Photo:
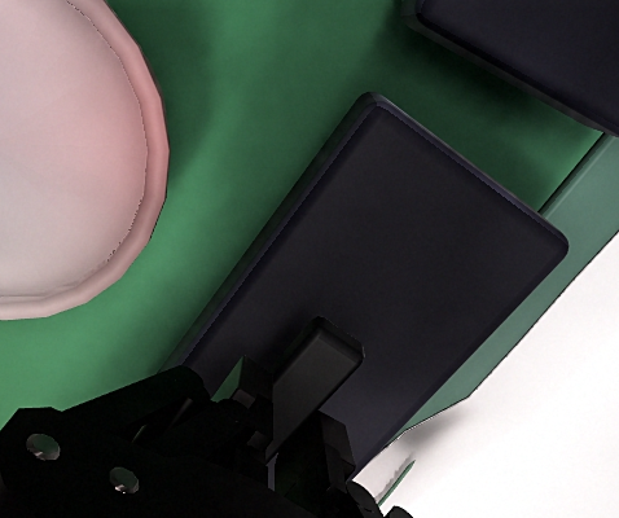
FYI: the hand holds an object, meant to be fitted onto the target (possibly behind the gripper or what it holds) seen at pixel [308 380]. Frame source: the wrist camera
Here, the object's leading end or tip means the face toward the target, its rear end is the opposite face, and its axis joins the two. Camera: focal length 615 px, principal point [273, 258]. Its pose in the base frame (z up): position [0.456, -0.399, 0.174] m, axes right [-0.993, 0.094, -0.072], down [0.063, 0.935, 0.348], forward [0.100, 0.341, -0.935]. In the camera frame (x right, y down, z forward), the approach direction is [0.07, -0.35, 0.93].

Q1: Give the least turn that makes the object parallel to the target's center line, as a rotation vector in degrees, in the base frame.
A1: [3, -1, 0]
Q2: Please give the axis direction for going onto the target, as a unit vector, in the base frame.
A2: [0.00, 0.00, -1.00]
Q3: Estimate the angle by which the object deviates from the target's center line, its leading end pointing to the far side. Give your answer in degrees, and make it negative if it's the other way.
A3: -3.1
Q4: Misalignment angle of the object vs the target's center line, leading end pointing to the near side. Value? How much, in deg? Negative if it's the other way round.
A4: 3.1
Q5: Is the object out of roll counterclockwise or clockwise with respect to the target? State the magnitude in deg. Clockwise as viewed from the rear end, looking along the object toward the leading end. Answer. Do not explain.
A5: clockwise, 0.8 degrees
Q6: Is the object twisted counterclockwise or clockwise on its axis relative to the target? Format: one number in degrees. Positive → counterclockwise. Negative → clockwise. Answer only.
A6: -0.8
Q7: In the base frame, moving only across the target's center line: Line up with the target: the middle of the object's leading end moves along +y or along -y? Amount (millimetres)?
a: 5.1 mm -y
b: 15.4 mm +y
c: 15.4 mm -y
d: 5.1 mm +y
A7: d
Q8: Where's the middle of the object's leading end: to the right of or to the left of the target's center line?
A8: left
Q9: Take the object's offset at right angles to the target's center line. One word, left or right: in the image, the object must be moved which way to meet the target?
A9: right
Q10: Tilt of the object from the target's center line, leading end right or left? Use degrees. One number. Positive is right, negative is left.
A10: 0.3
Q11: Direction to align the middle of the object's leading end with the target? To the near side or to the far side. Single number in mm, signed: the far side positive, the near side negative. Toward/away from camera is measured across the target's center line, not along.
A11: 4.0
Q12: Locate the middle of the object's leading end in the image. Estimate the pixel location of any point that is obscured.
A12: [274, 401]
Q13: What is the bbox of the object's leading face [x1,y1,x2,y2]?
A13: [193, 309, 365, 479]
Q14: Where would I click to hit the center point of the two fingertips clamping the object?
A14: [273, 408]
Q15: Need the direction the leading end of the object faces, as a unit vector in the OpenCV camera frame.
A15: [0.08, -0.40, 0.91]
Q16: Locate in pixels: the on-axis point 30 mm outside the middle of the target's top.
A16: [305, 452]
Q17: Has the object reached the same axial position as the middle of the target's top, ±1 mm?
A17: no
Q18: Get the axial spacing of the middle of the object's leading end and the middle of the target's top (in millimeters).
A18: 17.1 mm
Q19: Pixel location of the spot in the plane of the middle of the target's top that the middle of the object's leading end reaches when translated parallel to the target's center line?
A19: [279, 365]
